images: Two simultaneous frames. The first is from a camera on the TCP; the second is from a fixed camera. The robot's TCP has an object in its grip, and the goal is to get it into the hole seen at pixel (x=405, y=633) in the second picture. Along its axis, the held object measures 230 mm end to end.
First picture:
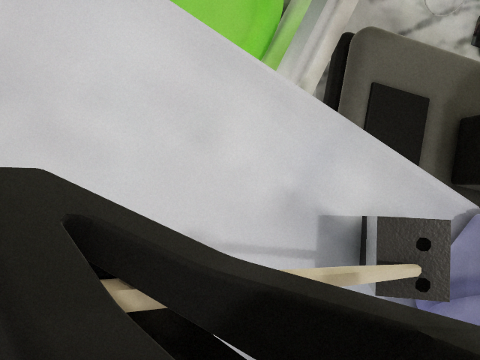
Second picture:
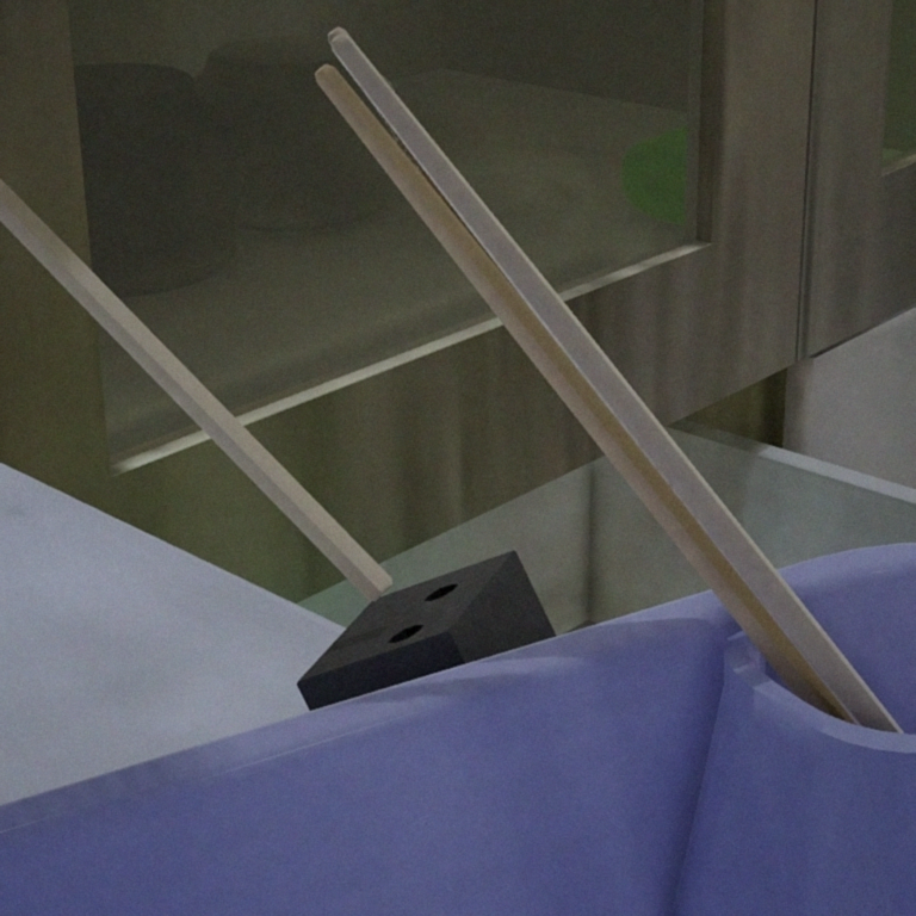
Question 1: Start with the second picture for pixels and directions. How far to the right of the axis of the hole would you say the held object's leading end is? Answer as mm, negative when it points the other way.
-0.4

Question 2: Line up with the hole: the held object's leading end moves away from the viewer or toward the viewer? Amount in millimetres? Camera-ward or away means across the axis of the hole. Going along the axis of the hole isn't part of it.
Toward, 9.5 mm

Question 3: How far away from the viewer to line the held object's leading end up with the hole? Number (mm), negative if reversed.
-9.5

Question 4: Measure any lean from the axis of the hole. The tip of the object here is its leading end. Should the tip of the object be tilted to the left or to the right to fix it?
The tip should be tilted to the left.

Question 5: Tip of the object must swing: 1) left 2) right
1

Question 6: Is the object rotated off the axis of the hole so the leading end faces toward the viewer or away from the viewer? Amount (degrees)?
Toward, 15.0°

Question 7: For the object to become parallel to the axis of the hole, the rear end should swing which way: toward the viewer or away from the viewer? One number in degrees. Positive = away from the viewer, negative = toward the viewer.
-15.0
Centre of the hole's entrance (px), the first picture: [422, 285]
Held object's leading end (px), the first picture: [415, 270]
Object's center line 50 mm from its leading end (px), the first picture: [387, 272]
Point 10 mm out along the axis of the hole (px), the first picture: [427, 288]
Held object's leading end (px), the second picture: [383, 592]
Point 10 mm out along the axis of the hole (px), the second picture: [383, 589]
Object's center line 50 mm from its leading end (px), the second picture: [210, 415]
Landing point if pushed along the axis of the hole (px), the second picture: [399, 624]
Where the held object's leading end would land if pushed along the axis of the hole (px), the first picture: [412, 268]
